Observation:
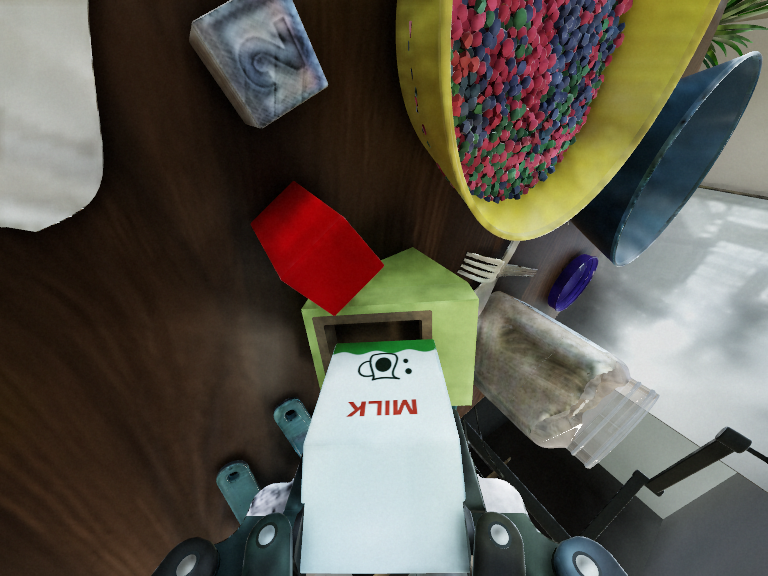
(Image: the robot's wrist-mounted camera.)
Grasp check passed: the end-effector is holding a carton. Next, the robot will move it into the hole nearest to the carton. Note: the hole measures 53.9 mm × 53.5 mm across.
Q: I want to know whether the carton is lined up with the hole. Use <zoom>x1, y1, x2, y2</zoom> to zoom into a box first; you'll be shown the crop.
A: <zoom>150, 156, 570, 576</zoom>
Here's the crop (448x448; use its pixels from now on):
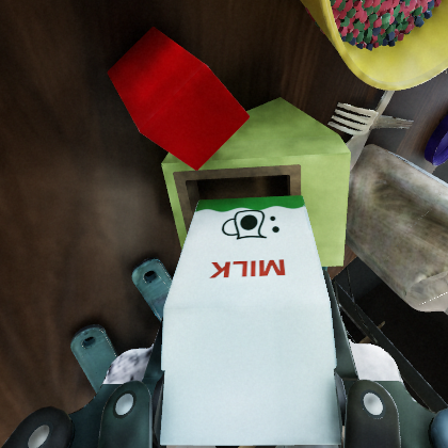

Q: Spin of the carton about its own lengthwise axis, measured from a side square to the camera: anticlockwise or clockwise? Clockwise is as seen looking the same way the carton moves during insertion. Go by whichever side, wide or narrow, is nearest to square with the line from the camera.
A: anticlockwise

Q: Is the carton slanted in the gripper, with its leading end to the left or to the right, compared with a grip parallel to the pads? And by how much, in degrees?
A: 0°

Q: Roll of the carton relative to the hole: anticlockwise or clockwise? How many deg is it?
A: 0°

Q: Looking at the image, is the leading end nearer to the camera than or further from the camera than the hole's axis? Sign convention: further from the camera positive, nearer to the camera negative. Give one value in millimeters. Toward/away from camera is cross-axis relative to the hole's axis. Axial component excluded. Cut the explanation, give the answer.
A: 2.1

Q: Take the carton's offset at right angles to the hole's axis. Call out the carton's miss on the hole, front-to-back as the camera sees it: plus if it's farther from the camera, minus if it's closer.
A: +2.1 mm

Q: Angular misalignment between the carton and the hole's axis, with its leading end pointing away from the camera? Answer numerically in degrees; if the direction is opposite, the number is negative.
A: -1

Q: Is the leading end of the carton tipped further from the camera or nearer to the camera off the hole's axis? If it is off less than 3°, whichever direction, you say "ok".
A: ok

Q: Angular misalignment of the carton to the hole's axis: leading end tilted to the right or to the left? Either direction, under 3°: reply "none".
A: none
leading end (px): (253, 236)
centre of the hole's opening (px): (241, 220)
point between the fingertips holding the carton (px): (252, 282)
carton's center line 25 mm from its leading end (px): (252, 279)
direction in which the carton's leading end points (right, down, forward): [0.03, -0.43, 0.90]
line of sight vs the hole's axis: 40°
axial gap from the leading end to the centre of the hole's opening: 9.9 mm
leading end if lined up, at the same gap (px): (240, 233)
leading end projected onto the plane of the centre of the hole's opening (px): (254, 223)
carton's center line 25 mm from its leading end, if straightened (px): (252, 278)
